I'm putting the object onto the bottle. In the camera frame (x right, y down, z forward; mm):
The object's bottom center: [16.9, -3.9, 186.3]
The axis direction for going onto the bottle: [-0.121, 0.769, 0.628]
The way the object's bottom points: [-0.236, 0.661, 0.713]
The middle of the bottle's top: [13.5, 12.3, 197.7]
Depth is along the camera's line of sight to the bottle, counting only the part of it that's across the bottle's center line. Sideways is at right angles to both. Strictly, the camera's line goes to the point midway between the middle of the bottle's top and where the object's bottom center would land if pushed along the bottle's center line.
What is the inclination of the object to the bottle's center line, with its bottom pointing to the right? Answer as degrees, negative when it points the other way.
-8.2
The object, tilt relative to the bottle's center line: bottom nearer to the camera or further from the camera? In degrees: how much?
further, 6.2°
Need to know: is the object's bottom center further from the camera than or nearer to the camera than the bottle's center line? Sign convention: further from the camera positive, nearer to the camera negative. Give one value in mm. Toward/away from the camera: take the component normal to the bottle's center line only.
1.6
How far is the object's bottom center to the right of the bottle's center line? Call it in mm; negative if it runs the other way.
0.6
